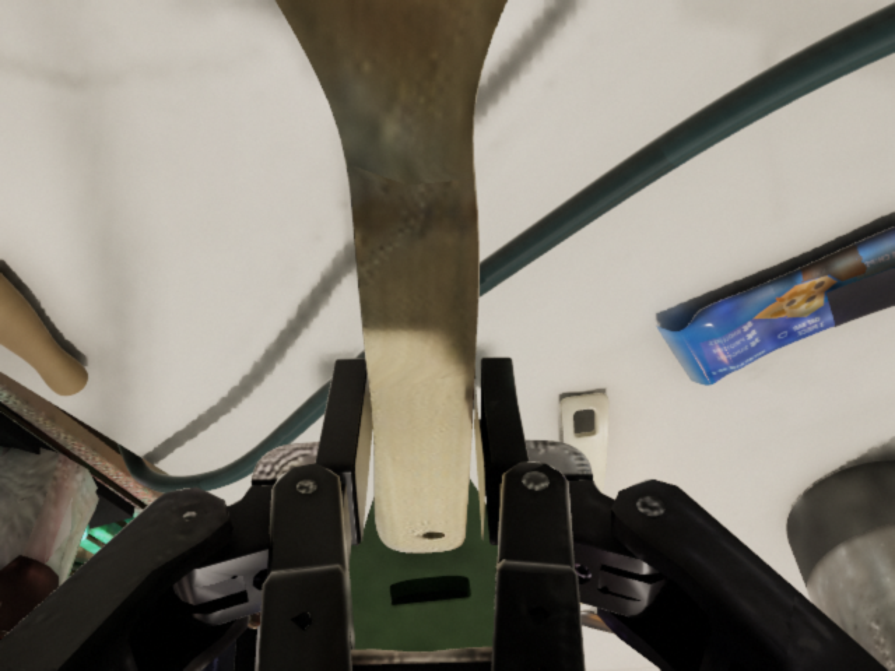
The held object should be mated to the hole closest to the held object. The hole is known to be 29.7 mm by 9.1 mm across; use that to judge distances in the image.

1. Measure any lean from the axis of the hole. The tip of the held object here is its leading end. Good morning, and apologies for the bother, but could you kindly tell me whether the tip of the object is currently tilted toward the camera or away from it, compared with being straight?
Away
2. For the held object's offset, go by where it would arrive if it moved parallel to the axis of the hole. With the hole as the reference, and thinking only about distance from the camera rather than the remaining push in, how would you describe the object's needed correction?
Closer to the camera
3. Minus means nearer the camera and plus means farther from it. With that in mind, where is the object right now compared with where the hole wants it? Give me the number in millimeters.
+2.5 mm
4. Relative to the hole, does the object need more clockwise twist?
No.
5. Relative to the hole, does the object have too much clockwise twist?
Yes.
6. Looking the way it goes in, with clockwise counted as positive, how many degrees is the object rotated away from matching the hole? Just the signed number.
+5.0
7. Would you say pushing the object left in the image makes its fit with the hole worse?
Yes
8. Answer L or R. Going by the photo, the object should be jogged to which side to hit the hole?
R
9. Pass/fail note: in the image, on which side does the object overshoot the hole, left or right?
Left
